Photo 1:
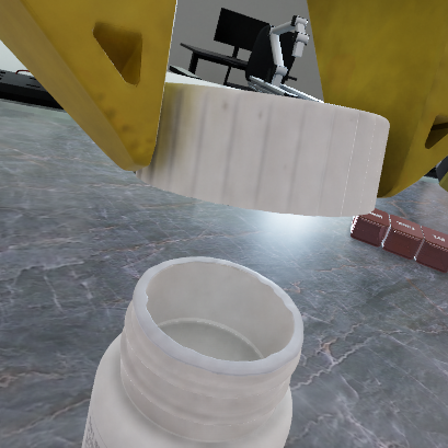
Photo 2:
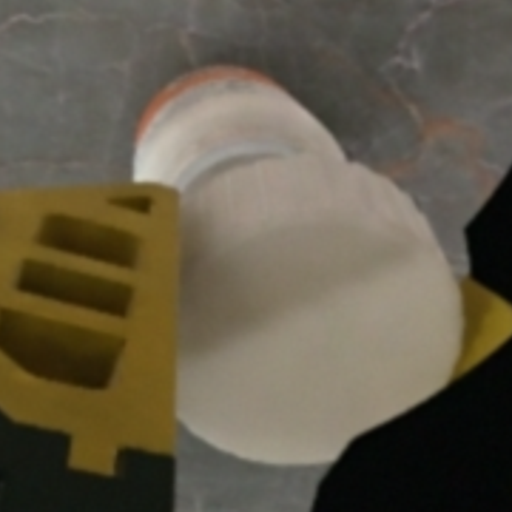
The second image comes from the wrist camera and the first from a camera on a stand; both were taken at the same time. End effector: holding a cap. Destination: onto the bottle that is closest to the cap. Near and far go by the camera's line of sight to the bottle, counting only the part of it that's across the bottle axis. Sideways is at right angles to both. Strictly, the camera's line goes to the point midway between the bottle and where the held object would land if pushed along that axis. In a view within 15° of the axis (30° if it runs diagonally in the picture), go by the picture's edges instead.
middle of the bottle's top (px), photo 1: [221, 302]
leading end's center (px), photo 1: [253, 185]
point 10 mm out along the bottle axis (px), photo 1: [234, 261]
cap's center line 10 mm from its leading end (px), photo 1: [262, 129]
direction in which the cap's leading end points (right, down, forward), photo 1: [-0.15, 0.98, 0.15]
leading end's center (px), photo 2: [295, 288]
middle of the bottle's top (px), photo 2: [257, 242]
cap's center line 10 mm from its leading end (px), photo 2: [304, 327]
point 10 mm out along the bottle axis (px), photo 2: [264, 259]
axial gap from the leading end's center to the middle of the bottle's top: 27.1 mm
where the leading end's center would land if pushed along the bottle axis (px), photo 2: [272, 235]
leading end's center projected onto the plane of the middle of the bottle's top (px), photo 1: [215, 308]
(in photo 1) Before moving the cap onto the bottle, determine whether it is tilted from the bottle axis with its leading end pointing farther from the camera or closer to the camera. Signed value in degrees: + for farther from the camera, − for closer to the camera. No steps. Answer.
-10
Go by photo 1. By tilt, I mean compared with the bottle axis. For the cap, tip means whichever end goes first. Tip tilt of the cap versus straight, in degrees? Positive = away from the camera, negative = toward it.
-10°
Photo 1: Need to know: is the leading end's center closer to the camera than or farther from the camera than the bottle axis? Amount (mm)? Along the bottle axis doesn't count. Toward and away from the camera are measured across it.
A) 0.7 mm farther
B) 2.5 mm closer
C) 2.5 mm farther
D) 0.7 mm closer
B
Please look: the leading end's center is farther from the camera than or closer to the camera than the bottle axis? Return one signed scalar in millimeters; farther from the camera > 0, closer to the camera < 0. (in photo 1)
-2.5
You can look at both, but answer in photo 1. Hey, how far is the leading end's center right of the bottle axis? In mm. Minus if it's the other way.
-0.9
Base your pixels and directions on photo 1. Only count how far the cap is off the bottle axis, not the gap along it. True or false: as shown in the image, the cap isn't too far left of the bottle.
False
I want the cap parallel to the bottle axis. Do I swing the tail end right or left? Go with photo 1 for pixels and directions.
right
